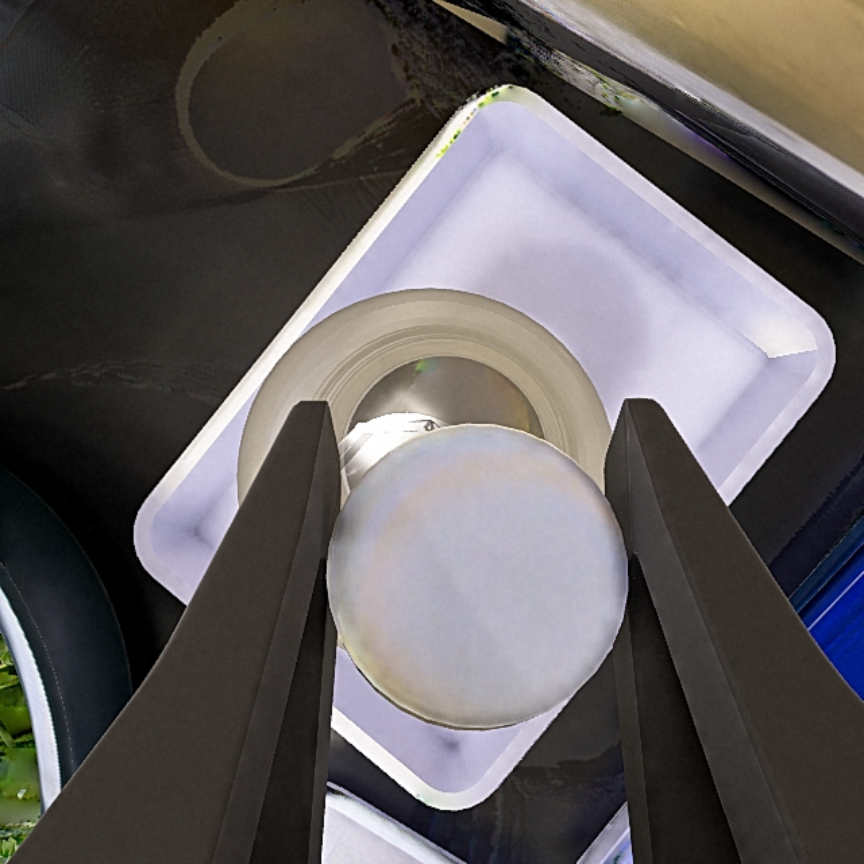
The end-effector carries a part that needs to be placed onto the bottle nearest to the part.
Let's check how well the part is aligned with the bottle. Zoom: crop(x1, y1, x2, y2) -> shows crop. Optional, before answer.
crop(210, 280, 730, 800)
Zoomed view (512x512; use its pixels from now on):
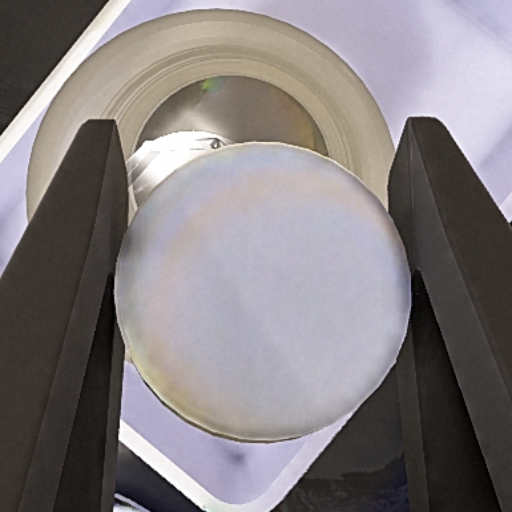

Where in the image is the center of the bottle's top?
(184, 224)

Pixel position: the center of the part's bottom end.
(257, 297)

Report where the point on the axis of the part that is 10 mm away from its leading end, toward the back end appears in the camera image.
(260, 290)

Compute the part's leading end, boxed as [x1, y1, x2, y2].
[121, 166, 394, 441]

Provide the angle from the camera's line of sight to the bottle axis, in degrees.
7

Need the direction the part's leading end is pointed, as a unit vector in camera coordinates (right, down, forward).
[0.02, 0.26, 0.97]

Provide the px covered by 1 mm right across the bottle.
7.1

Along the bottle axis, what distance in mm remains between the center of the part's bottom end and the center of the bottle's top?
Unclear from nearly end-on: about 12 to 25 mm. A look from the side would settle it.

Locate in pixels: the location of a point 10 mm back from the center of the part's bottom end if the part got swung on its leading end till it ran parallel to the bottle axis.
(258, 314)

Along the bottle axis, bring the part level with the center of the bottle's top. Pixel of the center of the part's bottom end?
(256, 277)

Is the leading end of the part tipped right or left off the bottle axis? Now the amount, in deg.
1° left

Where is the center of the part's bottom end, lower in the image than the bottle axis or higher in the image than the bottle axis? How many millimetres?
7.3 mm lower

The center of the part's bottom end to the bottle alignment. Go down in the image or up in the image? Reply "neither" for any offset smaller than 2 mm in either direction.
Up

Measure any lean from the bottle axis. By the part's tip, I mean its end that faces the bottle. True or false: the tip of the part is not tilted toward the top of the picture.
True

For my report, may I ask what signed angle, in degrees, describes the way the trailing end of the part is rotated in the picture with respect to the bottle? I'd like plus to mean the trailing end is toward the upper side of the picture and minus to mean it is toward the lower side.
+15°

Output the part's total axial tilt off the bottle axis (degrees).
15
